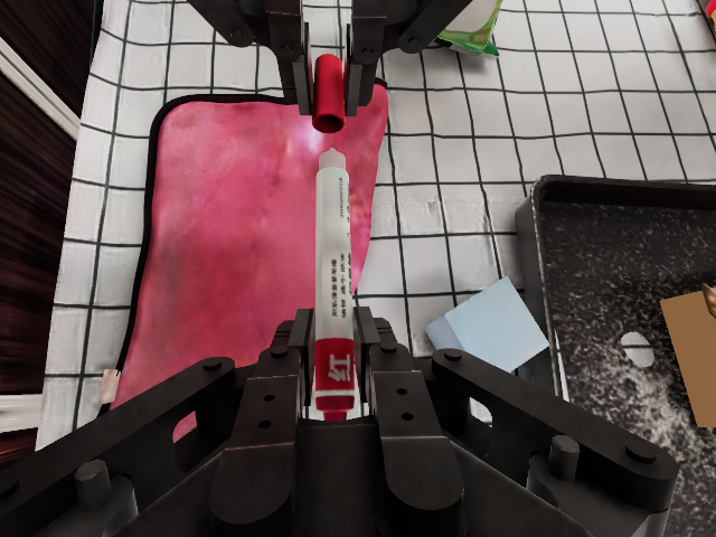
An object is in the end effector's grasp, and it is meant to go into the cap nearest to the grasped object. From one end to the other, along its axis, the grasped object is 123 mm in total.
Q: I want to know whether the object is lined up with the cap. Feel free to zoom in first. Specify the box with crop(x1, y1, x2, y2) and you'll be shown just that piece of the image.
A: crop(240, 80, 420, 260)
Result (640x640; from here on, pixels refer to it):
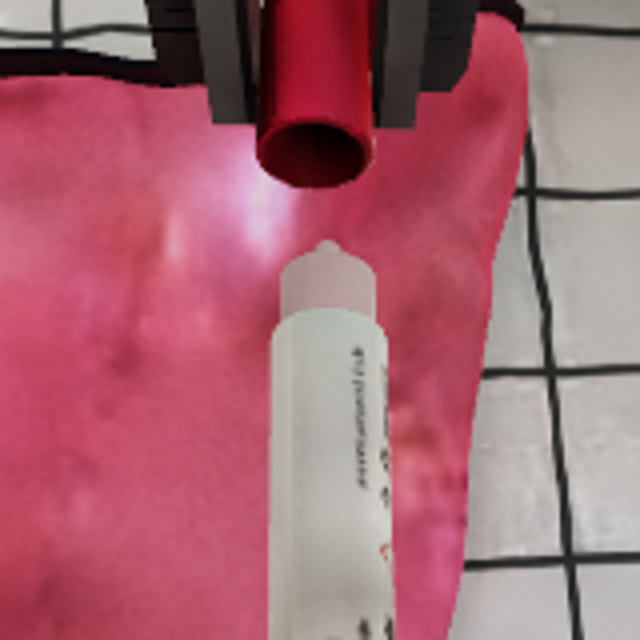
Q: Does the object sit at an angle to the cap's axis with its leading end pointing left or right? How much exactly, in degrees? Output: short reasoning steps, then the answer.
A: Leading end at (327, 243)
50 mm back along its center line: (331, 582)
If it were straight, that would be at (329, 594)
The difference has a component of 2.6 px right
At about 8.11 px/mm, that's 2.6 / 8.11 = 0.3 mm
Its rear end leans asin(0.3 / 50) = 0° that way
=> 0 degrees
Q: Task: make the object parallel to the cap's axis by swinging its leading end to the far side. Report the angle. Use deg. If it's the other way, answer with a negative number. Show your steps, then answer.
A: Leading end at (327, 243)
50 mm back along its center line: (331, 582)
If it were straight, that would be at (329, 594)
The difference has a component of 10.7 px to the near side
At about 2.67 px/mm, that's 10.7 / 2.67 = 4.0 mm
Its rear end leans asin(4.0 / 50) = 5° that way, so its leading end points to the far side
=> -5
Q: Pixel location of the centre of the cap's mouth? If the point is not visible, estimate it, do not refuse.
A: (314, 156)
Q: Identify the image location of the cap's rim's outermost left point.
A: (263, 155)
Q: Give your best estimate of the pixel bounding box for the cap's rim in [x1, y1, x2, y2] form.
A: [264, 123, 365, 187]
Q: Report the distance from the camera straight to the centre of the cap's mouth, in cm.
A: 20.2 cm
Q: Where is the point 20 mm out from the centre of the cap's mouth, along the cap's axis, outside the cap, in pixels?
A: (314, 285)
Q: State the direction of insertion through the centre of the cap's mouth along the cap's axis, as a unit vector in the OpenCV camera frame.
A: [-0.02, -0.96, 0.27]
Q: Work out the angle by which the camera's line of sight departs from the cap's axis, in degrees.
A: 54
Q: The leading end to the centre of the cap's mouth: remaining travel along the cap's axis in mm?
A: 13.4 mm
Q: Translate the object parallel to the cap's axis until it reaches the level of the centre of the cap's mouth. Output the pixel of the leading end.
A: (327, 157)
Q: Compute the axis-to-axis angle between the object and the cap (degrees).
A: 5
